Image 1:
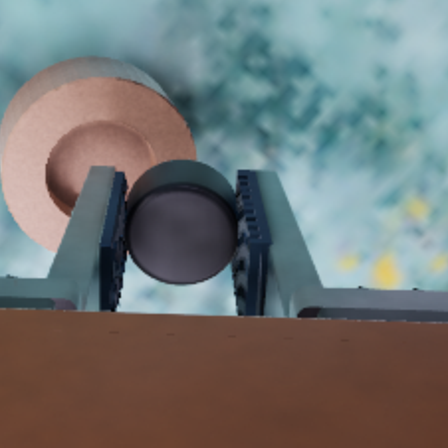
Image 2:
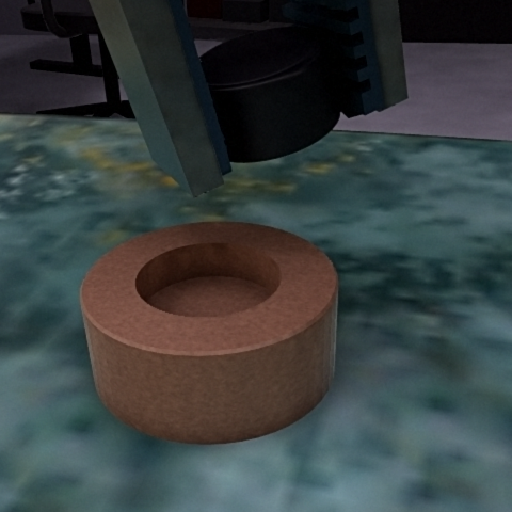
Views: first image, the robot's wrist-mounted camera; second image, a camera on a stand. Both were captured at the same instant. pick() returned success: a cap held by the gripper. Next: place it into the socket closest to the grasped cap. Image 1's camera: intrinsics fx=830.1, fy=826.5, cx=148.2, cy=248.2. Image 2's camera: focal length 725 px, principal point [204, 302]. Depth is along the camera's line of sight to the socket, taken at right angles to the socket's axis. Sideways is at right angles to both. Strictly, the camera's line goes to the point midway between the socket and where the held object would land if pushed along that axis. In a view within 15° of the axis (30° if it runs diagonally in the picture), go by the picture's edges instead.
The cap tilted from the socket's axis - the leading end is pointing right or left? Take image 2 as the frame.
Right

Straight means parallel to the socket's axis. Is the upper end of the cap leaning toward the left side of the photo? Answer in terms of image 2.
Yes

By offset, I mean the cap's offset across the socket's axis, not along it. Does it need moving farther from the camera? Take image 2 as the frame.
No.

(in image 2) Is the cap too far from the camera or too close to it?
Too far from the camera, by 6.7 mm.

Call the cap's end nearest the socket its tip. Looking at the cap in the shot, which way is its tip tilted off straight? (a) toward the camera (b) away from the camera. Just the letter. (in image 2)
b
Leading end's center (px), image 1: [181, 210]
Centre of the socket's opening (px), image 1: [101, 174]
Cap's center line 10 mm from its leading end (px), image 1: [181, 230]
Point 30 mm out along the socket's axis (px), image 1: [121, 222]
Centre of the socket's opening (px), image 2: [208, 276]
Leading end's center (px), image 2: [270, 126]
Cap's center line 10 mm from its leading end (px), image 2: [258, 76]
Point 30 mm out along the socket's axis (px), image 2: [198, 130]
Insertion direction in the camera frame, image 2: [0.06, 0.84, 0.53]
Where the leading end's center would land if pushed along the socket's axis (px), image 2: [272, 257]
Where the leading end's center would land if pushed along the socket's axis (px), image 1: [157, 167]
